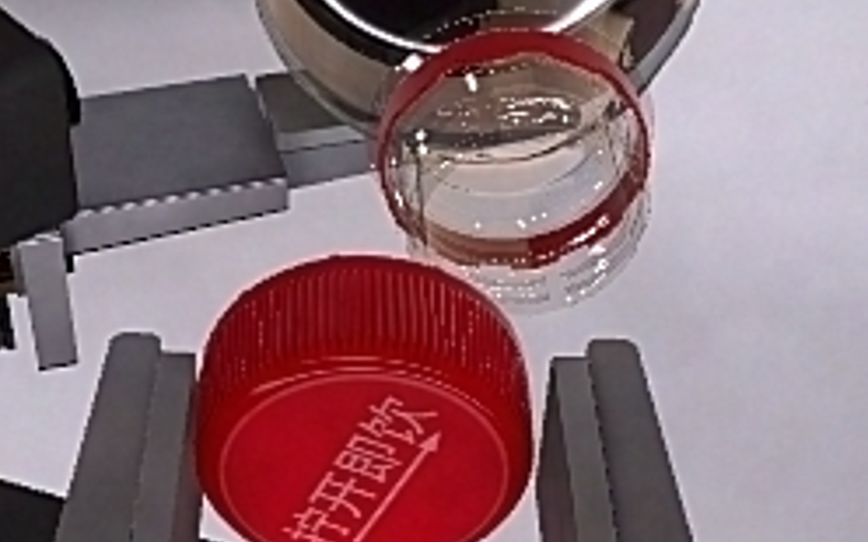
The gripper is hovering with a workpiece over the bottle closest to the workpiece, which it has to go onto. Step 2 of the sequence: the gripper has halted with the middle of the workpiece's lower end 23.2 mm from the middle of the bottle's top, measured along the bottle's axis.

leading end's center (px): (363, 374)
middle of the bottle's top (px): (524, 228)
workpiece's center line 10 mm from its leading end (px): (363, 455)
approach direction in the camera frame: [-0.01, -0.61, 0.79]
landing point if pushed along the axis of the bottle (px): (358, 219)
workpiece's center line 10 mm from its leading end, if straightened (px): (365, 454)

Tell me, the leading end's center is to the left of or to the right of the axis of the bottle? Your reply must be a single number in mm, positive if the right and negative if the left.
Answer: -17.1

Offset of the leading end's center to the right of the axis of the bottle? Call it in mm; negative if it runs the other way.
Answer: -17.1

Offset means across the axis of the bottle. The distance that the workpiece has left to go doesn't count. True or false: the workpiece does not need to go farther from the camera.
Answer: False

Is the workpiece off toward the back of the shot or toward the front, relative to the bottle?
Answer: Toward the front
